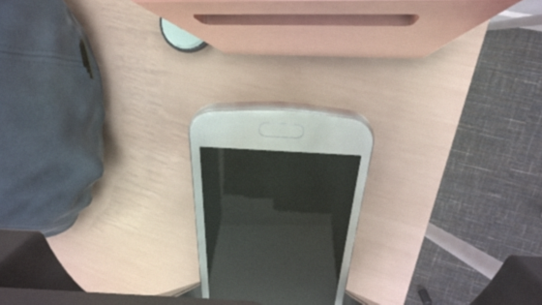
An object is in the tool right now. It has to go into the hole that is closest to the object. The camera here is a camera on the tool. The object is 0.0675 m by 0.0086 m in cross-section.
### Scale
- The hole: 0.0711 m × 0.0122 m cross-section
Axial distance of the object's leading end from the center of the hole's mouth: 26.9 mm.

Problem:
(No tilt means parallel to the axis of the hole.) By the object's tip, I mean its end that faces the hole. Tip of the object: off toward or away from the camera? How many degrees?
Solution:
Toward, 19°
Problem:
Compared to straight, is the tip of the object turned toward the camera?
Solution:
Yes
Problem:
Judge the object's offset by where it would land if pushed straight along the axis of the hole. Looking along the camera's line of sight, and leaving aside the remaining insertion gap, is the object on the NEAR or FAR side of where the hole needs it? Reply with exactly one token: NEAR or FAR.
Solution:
FAR
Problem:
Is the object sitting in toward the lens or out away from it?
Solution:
out
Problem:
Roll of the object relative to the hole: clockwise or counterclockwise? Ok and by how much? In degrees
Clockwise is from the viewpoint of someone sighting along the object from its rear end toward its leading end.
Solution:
clockwise, 10 deg
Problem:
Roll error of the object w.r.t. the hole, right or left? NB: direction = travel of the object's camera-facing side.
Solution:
right
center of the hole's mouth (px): (299, 20)
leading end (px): (282, 103)
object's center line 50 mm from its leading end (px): (276, 217)
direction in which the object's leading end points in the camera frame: [0.04, -0.92, -0.40]
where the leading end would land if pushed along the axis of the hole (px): (287, 24)
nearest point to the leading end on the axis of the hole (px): (294, 103)
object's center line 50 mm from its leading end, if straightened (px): (274, 241)
